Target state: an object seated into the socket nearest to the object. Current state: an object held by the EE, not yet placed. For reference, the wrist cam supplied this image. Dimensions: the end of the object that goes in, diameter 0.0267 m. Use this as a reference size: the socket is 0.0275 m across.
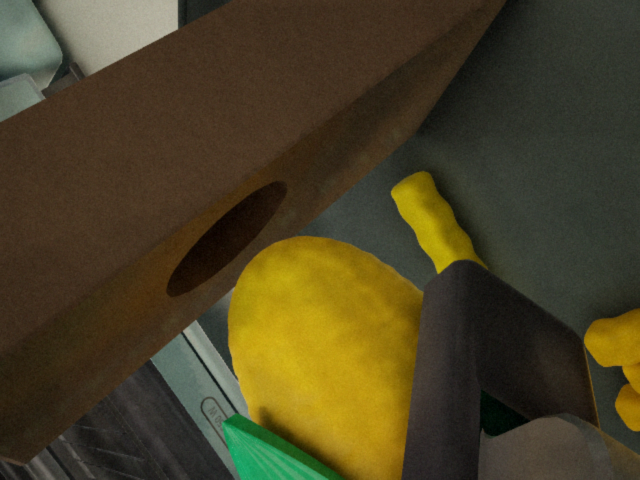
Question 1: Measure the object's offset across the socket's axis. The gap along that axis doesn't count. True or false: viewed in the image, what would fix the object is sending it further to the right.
False
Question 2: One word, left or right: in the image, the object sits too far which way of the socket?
right
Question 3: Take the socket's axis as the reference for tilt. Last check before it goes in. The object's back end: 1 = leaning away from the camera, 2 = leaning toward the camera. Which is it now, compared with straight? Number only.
2
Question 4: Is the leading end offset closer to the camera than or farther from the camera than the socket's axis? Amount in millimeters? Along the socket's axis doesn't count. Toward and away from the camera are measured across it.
2.6 mm closer
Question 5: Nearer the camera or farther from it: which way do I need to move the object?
Farther from it.
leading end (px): x=264, y=254
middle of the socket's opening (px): x=229, y=239
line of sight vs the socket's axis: 76 degrees
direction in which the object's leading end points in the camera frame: [-0.59, -0.75, 0.30]
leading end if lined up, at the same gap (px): x=255, y=266
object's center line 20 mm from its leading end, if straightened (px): x=350, y=341
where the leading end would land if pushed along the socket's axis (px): x=237, y=227
